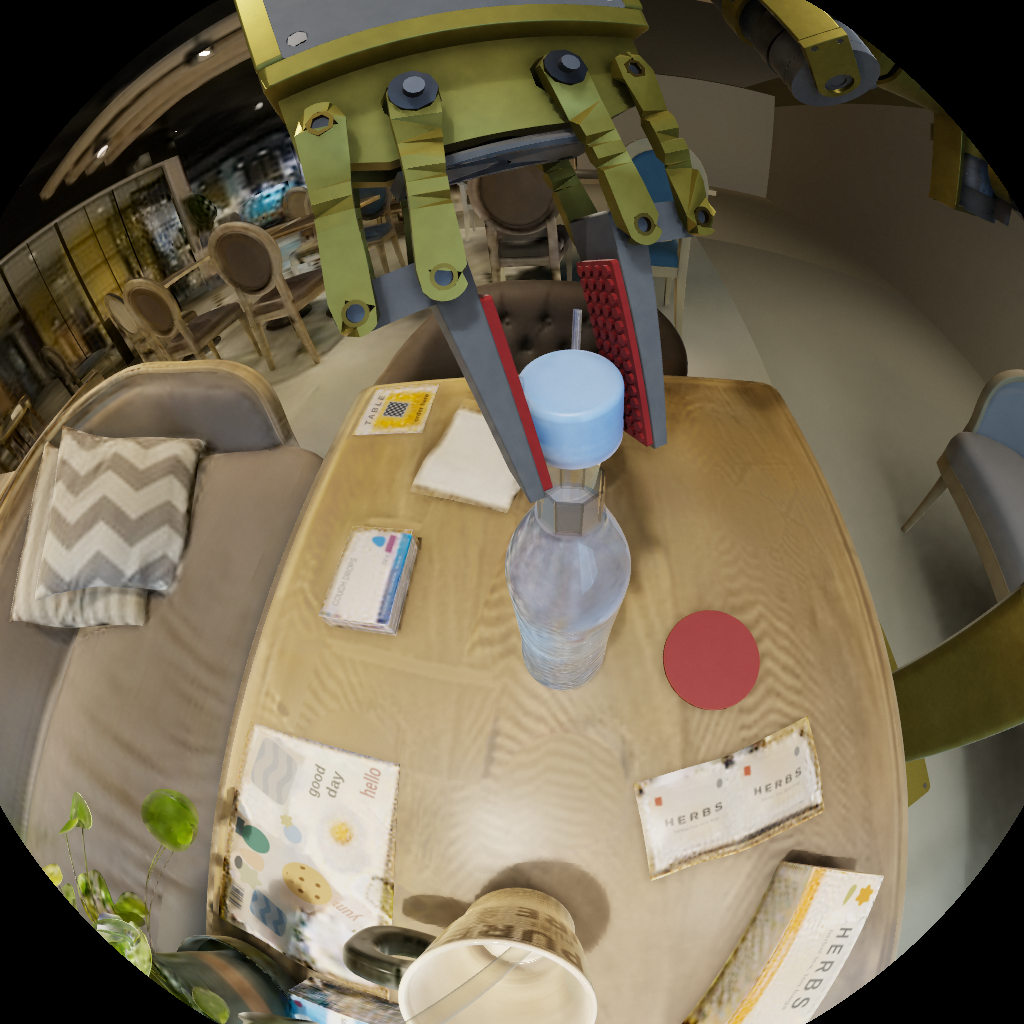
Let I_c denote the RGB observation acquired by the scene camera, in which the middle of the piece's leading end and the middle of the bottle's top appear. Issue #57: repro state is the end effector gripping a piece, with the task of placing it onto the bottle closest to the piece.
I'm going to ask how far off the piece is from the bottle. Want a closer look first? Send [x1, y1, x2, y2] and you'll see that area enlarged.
[490, 320, 690, 520]
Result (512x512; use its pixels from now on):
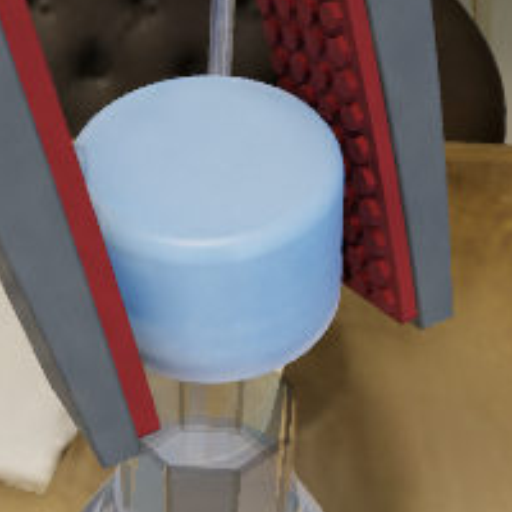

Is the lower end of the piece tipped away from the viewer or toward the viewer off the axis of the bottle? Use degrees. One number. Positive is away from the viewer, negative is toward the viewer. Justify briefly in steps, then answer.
If it were straight, the piece would be seen about 49° from end-on
It's seen about 42° from end-on
Its top leans 49 - 42 = 7° toward the viewer, so its lower end points away from the viewer
Answer: 7

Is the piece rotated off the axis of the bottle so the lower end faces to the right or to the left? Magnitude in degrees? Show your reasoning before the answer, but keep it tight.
Lower end at (213, 286)
20 mm back along its center line: (203, 167)
If it were straight, that would be at (214, 154)
The difference has a component of 10.5 px to the left
At about 8.94 px/mm, that's 10.5 / 8.94 = 1.2 mm
Its top leans asin(1.2 / 20) = 3° that way, so its lower end points to the right
Answer: right, 3°
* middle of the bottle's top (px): (207, 406)
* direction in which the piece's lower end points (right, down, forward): [0.16, 0.51, 0.84]

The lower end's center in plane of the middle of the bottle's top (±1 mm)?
no
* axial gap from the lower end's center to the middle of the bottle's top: 22.6 mm
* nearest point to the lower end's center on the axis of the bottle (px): (210, 286)
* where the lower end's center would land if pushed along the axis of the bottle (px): (210, 406)
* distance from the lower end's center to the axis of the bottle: 0.4 mm
